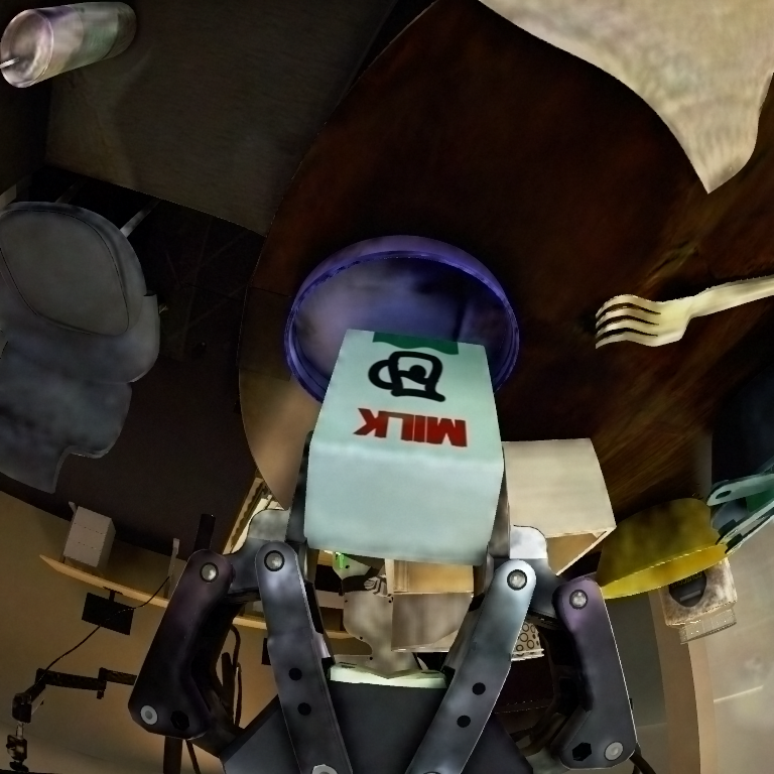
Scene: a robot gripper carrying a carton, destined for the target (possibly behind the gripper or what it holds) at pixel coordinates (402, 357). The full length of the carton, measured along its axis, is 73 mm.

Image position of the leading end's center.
[409, 387]
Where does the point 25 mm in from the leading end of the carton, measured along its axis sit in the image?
[407, 433]
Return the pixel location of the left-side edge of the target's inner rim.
[290, 362]
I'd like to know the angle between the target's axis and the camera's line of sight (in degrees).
44.4
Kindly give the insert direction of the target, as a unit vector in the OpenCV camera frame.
[0.01, -0.75, 0.66]
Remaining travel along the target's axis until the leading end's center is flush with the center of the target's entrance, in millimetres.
8.7 mm
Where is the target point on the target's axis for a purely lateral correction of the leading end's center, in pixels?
[403, 373]
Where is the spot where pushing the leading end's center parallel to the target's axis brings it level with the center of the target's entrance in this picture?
[409, 371]
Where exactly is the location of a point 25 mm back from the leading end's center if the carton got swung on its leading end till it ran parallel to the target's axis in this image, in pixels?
[412, 439]
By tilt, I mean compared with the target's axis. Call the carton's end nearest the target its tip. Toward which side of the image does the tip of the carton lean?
Right
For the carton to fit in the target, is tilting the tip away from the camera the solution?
No
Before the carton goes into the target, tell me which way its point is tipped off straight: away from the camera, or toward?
Away
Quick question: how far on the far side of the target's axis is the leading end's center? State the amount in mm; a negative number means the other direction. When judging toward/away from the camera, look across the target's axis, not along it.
8.0
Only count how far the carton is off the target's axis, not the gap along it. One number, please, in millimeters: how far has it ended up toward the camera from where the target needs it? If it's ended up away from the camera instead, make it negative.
-8.0 mm
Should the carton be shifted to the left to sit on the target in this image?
Yes
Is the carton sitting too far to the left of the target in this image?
No
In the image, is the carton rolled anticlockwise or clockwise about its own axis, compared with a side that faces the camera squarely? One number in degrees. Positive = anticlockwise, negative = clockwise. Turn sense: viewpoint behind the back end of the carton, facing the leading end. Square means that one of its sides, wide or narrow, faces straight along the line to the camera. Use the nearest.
-4.6
